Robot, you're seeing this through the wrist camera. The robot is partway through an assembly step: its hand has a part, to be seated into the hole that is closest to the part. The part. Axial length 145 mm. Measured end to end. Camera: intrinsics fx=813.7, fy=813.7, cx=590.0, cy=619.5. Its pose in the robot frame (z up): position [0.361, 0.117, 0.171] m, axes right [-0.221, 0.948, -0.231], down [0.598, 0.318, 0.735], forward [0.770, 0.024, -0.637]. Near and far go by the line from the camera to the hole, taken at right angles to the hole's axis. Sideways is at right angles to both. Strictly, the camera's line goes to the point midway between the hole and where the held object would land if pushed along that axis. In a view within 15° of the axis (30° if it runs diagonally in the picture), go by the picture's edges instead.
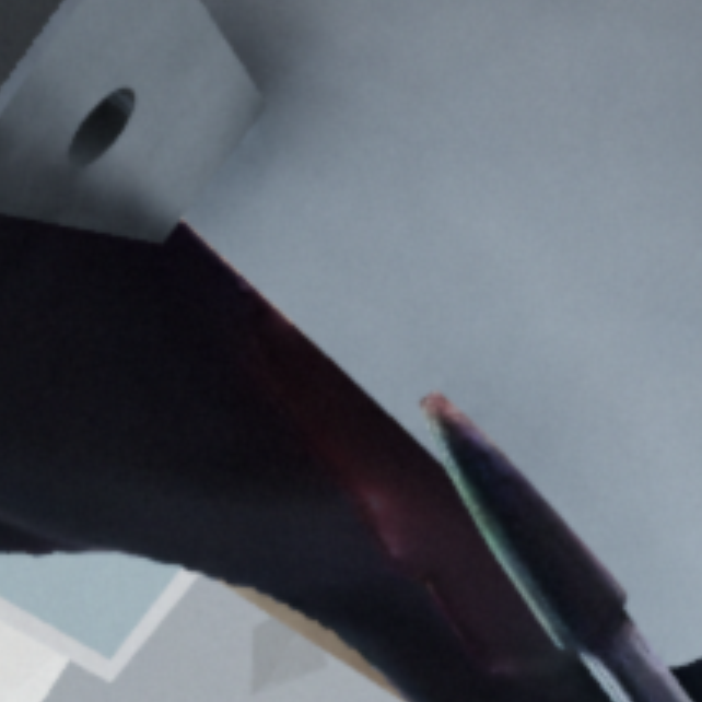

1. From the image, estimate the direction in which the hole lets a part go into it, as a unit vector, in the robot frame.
[-0.51, -0.86, 0.00]

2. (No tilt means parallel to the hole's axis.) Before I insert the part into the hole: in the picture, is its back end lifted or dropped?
Dropped

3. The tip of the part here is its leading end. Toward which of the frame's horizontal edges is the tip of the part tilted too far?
Toward the top edge

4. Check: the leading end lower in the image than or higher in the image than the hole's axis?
higher

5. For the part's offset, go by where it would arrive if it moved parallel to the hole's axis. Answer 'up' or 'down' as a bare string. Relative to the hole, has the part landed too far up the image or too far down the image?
up

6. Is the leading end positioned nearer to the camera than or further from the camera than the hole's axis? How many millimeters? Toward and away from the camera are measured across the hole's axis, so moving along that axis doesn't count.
further, 1.6 mm

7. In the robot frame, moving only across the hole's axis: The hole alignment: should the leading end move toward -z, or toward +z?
+z
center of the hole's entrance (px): (102, 129)
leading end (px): (426, 395)
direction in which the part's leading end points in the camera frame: [-0.57, -0.75, -0.34]
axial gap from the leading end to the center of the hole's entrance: 32.5 mm
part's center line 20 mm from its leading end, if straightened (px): (570, 522)
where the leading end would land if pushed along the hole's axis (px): (115, 123)
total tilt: 13.4°
